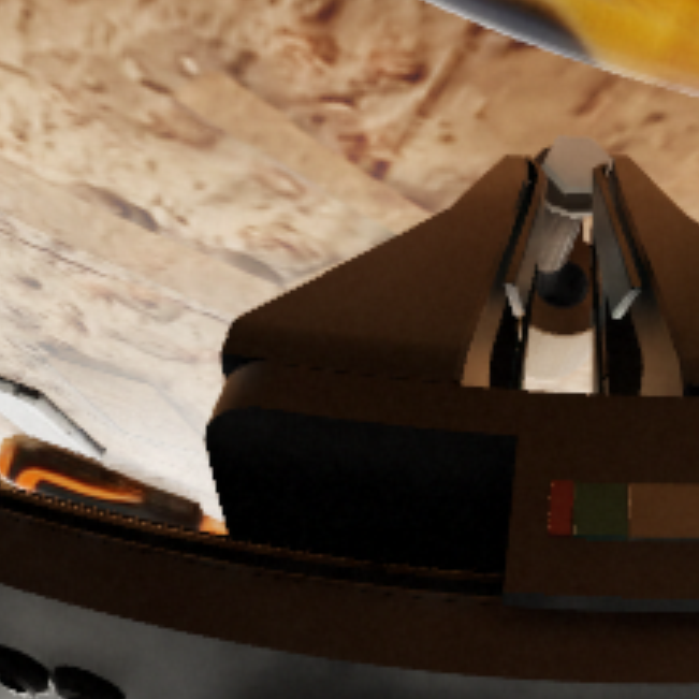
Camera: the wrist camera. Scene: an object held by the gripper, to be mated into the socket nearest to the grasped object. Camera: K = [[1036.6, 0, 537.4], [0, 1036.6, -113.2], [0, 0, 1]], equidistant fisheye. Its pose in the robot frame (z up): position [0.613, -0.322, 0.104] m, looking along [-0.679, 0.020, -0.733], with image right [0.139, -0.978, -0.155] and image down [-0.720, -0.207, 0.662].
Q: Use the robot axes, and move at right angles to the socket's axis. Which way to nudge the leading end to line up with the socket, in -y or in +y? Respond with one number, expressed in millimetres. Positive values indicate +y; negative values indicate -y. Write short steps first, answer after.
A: Move right ≈ 4.0 mm, along [0.00, -0.99, 0.16]
Move away from the camera ≈ -2.1 mm, along [0.00, -0.16, -0.99]
y: 4.0 × -0.99 + -2.1 × -0.16 = -3.6 mm
=> -3.6
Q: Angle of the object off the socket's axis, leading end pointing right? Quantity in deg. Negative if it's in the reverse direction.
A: 0
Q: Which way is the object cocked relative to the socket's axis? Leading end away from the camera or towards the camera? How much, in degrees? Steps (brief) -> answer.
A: Leading end at (545, 256)
20 mm back along its center line: (571, 184)
If it were straight, that would be at (565, 198)
The difference has a component of 15.8 px away from the camera
At about 5.68 px/mm, that's 15.8 / 5.68 = 2.8 mm
Its back end leans asin(2.8 / 20) = 8° that way, so its leading end points towards the camera
=> towards, 8°
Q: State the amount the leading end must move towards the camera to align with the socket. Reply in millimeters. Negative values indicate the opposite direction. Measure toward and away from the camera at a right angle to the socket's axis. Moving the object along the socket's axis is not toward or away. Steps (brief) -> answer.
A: Leading end at (545, 256), socket at (561, 283)
Gap along the axis ≈ 3.3 mm
Pushed straight in, it lands at (542, 265)
Its miss has a component of 11.2 px away from the camera
Scale that way ≈ 5.29 px/mm
Offset = 11.2 / 5.29 = 2.1 mm
=> 2.1
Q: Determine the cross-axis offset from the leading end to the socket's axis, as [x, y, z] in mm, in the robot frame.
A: [0.0, -3.6, 2.7]
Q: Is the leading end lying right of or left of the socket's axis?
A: left
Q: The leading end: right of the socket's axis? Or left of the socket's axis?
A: left
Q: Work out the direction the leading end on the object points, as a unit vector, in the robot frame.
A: [-0.99, 0.03, 0.14]
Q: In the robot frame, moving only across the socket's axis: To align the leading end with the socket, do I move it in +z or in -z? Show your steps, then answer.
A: Move right ≈ 4.0 mm, along [0.00, -0.99, 0.16]
Move away from the camera ≈ -2.1 mm, along [0.00, -0.16, -0.99]
z: 4.0 × 0.16 + -2.1 × -0.99 = 2.7 mm
=> +z
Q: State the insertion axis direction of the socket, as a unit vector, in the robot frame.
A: [-1.00, 0.00, 0.00]
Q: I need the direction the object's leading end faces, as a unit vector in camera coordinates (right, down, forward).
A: [-0.19, 0.80, 0.57]
